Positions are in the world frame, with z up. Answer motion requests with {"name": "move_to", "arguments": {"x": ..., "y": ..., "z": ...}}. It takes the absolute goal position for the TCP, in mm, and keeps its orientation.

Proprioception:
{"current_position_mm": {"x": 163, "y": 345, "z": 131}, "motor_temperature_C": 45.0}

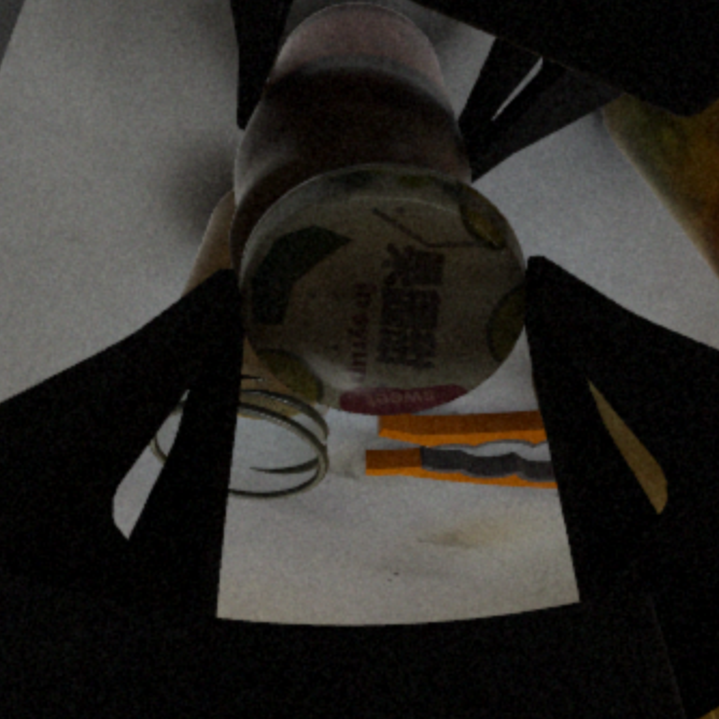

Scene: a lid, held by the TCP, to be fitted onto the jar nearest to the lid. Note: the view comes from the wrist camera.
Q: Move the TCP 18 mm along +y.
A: {"name": "move_to", "arguments": {"x": 163, "y": 363, "z": 131}}

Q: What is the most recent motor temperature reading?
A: 45.0 C

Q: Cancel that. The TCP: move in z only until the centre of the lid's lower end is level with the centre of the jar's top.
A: {"name": "move_to", "arguments": {"x": 163, "y": 345, "z": 125}}
